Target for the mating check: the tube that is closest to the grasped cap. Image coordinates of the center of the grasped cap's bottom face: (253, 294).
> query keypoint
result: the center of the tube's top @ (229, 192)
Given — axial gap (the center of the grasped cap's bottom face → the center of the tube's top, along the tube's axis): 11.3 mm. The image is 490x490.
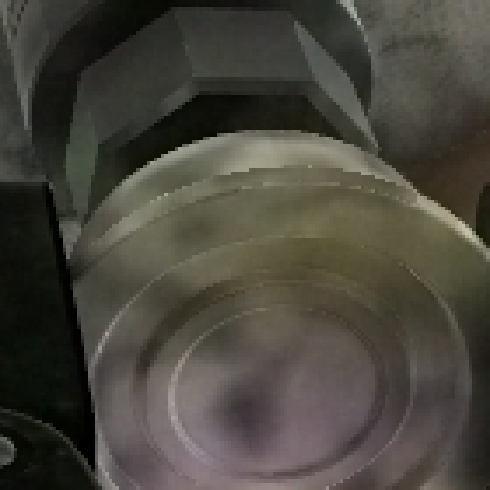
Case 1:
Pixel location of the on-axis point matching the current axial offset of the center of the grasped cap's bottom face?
(260, 289)
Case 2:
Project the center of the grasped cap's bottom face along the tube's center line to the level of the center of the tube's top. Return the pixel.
(223, 197)
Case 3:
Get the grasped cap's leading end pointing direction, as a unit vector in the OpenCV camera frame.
[0.01, -0.51, 0.86]
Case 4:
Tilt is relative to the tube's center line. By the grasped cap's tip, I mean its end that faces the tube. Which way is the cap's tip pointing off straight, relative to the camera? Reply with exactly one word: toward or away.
away
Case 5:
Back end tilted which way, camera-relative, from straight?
Toward the camera.
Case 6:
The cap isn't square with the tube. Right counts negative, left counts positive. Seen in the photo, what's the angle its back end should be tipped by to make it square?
-3°
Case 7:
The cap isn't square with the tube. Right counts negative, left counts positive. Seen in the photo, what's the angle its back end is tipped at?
3°
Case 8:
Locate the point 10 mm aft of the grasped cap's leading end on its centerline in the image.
(272, 374)
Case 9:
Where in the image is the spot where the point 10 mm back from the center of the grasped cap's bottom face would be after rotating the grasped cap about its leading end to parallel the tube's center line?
(283, 388)
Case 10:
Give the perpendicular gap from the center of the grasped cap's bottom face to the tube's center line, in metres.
0.001
